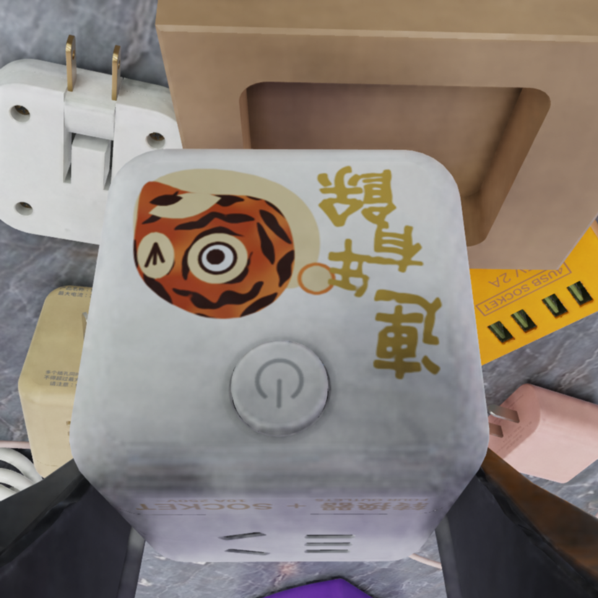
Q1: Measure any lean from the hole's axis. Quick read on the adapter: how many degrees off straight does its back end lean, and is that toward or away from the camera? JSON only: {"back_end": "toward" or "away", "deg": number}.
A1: {"back_end": "toward", "deg": 4}
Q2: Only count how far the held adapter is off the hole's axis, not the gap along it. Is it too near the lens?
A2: Yes
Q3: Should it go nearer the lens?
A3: No
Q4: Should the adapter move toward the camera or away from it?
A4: away
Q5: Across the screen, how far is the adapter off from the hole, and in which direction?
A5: 19.8 mm to the left
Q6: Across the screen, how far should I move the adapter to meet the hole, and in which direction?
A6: 19.8 mm to the right
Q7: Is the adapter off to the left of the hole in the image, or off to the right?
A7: It's off to the left.
